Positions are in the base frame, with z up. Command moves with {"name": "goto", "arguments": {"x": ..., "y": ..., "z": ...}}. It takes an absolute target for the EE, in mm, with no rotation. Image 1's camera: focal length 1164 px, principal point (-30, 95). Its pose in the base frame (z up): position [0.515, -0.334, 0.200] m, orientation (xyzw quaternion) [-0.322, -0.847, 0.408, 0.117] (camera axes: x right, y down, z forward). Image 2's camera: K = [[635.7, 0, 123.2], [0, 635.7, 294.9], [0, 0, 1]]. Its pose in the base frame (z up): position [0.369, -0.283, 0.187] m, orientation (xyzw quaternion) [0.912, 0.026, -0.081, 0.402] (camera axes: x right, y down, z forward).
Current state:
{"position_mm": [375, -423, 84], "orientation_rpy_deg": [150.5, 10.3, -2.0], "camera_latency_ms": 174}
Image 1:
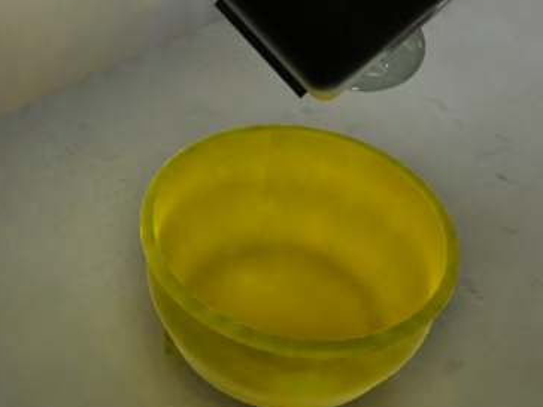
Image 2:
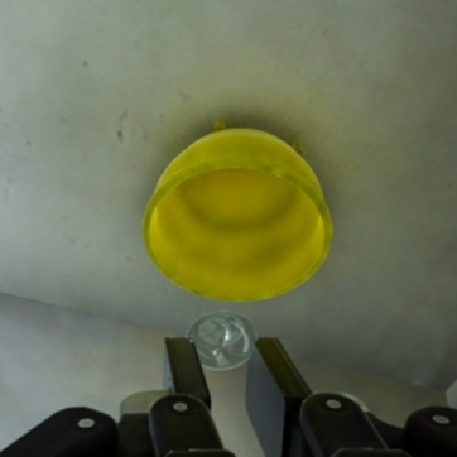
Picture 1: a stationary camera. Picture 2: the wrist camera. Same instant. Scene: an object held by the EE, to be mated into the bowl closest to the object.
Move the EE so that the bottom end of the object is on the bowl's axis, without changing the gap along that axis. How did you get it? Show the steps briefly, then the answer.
Now at [375, -423, 84]
Move by [2, -5, 0]
x: 375 + 2 = 377
y: -423 - 5 = -428
z: 84 + 0 = 84
So: {"name": "goto", "arguments": {"x": 377, "y": -428, "z": 84}}
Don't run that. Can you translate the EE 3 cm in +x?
{"name": "goto", "arguments": {"x": 405, "y": -423, "z": 84}}
